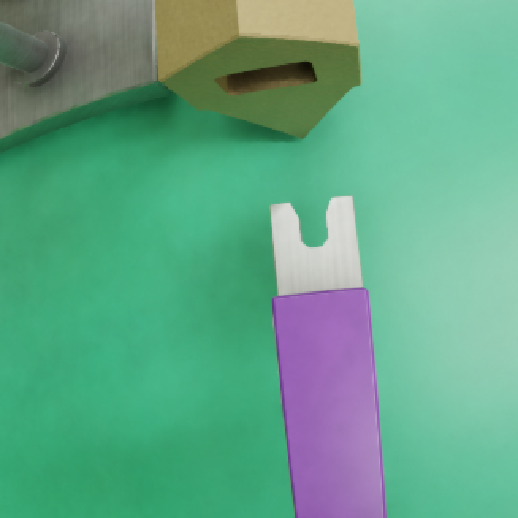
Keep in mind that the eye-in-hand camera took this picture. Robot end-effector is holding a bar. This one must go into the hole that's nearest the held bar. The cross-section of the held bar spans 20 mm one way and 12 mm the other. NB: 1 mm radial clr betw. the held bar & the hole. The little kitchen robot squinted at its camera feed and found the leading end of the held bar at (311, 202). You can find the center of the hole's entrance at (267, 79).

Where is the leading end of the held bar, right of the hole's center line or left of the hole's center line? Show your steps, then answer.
Leading end at (311, 202), hole at (267, 79)
Gap along the axis ≈ 33.1 mm
Pushed straight in, it lands at (296, 67)
Its miss has a component of 30.4 px right
Scale that way ≈ 4.46 px/mm
Offset = 30.4 / 4.46 = 6.8 mm
So: Right

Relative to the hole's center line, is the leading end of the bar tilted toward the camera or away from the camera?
Away

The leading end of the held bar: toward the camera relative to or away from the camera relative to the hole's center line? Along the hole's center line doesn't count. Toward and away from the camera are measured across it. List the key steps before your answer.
Leading end at (311, 202), hole at (267, 79)
Gap along the axis ≈ 33.1 mm
Pushed straight in, it lands at (296, 67)
Its miss has a component of 7.9 px toward the camera
Scale that way ≈ 1.6 px/mm
Offset = 7.9 / 1.6 = 4.9 mm
So: Toward

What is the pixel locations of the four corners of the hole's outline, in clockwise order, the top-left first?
(212, 78), (311, 60), (318, 82), (229, 96)

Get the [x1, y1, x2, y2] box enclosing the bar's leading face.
[268, 194, 352, 210]

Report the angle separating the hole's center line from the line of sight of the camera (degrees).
67 deg

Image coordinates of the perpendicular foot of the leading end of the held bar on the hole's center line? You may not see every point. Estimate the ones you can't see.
(281, 208)

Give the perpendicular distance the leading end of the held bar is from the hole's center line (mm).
8.4 mm
